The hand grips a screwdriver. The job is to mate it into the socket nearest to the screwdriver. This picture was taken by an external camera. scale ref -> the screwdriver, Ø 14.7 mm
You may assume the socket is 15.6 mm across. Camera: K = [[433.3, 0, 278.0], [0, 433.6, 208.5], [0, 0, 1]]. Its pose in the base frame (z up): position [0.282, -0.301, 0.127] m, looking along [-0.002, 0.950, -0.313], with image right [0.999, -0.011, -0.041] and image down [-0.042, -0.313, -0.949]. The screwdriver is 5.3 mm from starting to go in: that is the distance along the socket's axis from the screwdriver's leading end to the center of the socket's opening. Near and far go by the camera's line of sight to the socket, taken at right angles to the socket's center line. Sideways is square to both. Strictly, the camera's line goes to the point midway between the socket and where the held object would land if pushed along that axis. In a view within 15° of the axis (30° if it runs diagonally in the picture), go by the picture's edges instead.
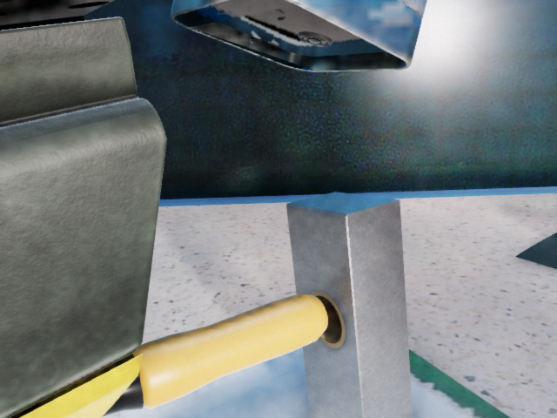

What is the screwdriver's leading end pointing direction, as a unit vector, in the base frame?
[0.83, 0.55, -0.06]

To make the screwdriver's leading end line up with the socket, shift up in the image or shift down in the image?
Down

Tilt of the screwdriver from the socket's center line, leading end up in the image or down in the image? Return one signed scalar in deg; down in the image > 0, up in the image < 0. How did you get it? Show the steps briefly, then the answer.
Leading end at (318, 312)
50 mm back along its center line: (155, 372)
If it were straight, that would be at (155, 380)
The difference has a component of 6.9 px up in the image
At about 4.32 px/mm, that's 6.9 / 4.32 = 1.6 mm
Its back end leans asin(1.6 / 50) = 2° that way, so its leading end points down in the image
Answer: 2

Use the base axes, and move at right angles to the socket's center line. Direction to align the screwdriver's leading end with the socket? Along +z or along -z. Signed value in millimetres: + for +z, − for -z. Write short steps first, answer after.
Move down in the image ≈ 2.6 mm, along [0.34, -0.53, -0.78]
Move farther from the camera ≈ 6.2 mm, along [-0.42, 0.66, -0.63]
z: 2.6 × -0.78 + 6.2 × -0.63 = -5.9 mm
Answer: -5.9

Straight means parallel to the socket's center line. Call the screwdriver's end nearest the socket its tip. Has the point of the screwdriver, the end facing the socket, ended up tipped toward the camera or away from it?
Away from it

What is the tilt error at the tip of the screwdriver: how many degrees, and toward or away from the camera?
3° away from the camera

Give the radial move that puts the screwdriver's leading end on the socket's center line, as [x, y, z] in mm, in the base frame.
[-1.7, 2.7, -5.9]

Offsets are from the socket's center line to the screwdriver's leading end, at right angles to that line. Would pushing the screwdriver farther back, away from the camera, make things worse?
No

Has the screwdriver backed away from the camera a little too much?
No
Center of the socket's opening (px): (325, 319)
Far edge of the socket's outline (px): (313, 324)
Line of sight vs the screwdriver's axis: 56°
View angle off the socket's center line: 58°
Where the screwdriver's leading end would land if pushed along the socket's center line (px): (332, 307)
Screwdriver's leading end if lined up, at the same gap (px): (312, 325)
